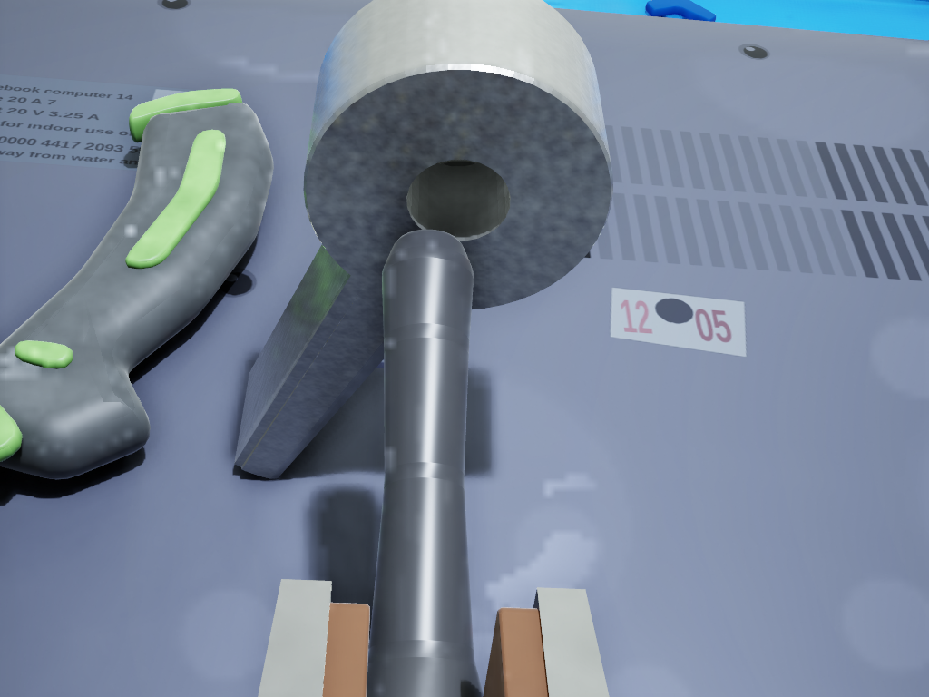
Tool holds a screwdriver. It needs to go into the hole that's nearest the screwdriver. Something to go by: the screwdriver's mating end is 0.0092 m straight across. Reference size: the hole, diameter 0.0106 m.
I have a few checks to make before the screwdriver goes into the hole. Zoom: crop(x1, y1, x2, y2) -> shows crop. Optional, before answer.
crop(200, 90, 660, 550)
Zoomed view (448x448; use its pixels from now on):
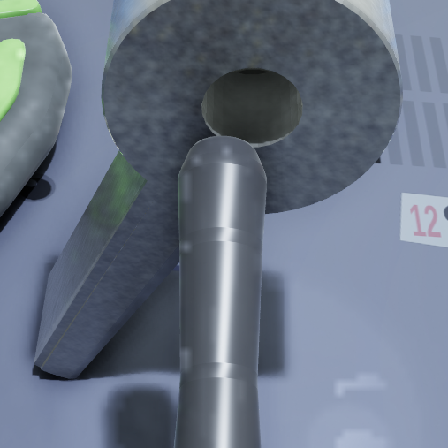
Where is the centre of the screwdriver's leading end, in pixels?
(223, 145)
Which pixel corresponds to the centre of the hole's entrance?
(252, 109)
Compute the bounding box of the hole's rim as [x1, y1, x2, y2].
[201, 68, 302, 147]
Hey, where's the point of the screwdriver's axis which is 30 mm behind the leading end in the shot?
(217, 417)
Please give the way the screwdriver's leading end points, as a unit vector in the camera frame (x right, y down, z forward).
[0.00, -0.90, 0.44]
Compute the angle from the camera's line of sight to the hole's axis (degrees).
39°
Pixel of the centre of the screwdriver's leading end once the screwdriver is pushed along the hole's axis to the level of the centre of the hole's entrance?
(223, 129)
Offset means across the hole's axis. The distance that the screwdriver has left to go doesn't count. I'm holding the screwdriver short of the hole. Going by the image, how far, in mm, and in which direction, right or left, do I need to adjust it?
3.1 mm, right
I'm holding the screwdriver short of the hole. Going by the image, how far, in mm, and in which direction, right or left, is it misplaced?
3.1 mm, left
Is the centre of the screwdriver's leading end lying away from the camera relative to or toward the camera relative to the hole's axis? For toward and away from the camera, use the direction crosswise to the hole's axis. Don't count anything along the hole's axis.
away
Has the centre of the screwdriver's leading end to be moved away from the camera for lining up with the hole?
no
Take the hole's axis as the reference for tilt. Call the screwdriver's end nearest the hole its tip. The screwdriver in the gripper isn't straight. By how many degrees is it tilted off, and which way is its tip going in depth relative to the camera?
17°, tip toward the camera
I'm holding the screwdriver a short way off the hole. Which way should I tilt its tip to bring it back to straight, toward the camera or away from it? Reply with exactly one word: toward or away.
away
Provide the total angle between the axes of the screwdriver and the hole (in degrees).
17°
